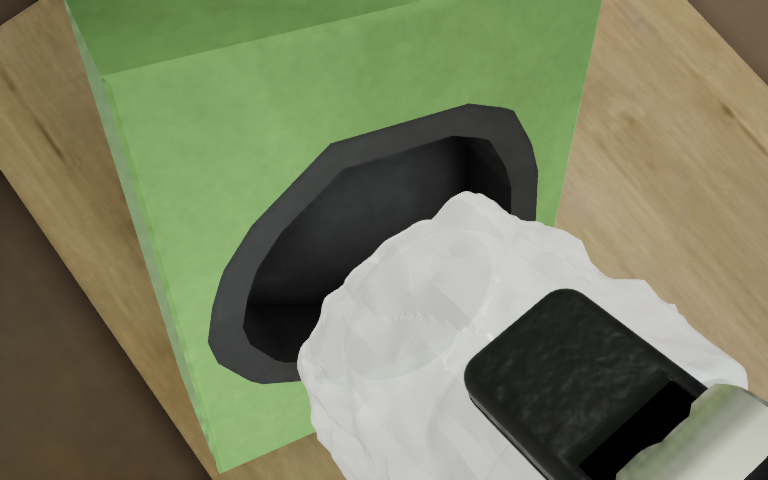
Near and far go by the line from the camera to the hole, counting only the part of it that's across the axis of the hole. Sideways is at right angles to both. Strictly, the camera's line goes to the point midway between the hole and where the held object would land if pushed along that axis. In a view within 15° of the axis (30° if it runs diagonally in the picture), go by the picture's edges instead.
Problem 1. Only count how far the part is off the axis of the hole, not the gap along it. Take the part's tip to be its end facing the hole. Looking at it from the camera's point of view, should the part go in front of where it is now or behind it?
front
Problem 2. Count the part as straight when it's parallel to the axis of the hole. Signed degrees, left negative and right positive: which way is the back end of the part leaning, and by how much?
+7°
